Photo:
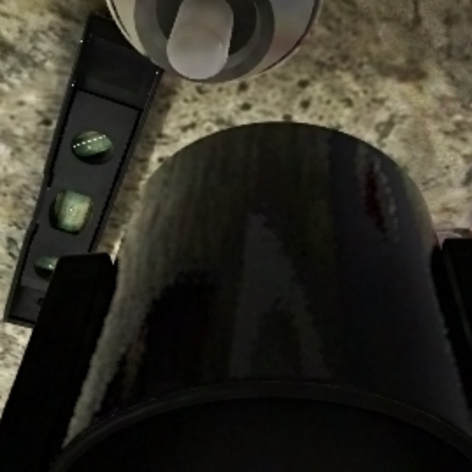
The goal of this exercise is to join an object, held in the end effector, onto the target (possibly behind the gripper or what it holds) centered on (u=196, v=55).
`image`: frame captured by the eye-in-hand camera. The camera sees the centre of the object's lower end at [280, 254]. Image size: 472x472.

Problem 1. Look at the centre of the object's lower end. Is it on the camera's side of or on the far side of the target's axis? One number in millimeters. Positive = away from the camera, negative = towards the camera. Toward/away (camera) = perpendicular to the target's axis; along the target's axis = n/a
17.2
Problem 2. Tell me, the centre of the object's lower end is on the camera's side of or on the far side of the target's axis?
Far side
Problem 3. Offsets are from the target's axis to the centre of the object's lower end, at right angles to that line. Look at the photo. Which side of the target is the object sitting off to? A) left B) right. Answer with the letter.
B
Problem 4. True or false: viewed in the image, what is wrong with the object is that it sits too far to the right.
True
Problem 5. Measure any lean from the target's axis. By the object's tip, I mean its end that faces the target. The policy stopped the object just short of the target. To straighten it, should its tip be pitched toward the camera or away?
Its tip should be pitched toward the camera.
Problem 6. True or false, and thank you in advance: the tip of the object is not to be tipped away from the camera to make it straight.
True
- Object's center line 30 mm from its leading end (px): [277, 408]
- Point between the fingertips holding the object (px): [277, 272]
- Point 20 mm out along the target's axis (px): [183, 113]
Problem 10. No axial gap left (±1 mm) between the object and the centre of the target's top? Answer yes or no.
No
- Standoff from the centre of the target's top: 33.9 mm
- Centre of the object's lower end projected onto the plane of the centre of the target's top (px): [281, 136]
